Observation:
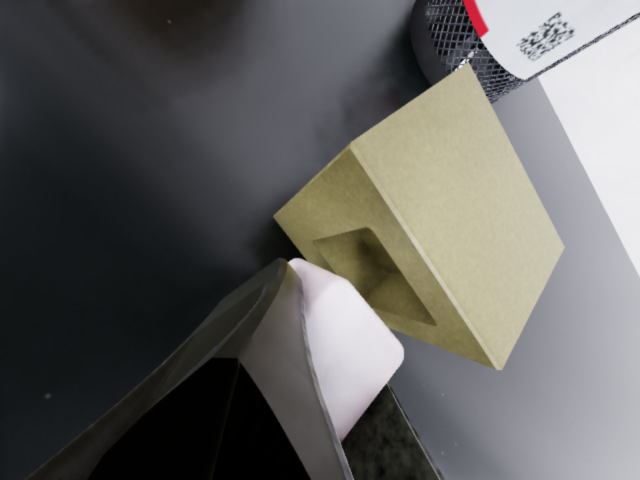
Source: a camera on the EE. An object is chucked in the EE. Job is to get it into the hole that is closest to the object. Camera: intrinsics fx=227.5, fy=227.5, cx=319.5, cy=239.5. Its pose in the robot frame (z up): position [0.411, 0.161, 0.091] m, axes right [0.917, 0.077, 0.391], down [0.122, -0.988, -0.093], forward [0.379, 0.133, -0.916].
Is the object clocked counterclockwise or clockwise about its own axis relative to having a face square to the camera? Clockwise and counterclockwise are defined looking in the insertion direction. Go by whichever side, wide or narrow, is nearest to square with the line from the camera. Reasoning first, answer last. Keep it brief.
Across its leading end, its midline runs from [315, 261] to [370, 324]
Square to the camera, that would run from [311, 262] to [381, 330]
So it's rolled about 32° clockwise
Final answer: clockwise
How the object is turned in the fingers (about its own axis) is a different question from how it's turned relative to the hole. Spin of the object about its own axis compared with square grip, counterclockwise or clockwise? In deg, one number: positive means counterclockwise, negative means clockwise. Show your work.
Across its leading end, its midline runs from [315, 261] to [370, 324]
Square in the fingers, that would run from [315, 261] to [369, 324]
So it's rolled about 1° counterclockwise
Final answer: 1
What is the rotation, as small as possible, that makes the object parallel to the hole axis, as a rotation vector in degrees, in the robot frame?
[-5, 5, -5]
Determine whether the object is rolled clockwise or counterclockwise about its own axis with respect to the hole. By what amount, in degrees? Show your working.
Across its leading end, its midline runs from [315, 261] to [370, 324]
Matched to the hole, that would run from [313, 261] to [372, 326]
So it's rolled about 6° clockwise
Final answer: 6° clockwise
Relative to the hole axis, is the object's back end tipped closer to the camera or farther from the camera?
farther
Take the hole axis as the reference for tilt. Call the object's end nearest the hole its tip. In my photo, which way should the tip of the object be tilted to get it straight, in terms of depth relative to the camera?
Away from the camera
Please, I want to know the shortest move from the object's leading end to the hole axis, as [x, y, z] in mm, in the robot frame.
[-0.1, 0.1, 0.0]
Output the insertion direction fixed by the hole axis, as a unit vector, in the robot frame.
[0.71, 0.70, 0.00]
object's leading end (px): [344, 295]
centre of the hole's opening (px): [362, 275]
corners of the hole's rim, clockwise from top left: [311, 240], [369, 226], [439, 327], [358, 303]
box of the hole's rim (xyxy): [311, 226, 439, 327]
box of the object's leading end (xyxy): [297, 254, 410, 353]
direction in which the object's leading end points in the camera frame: [0.70, -0.67, 0.24]
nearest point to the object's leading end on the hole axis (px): [344, 294]
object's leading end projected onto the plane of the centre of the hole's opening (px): [362, 275]
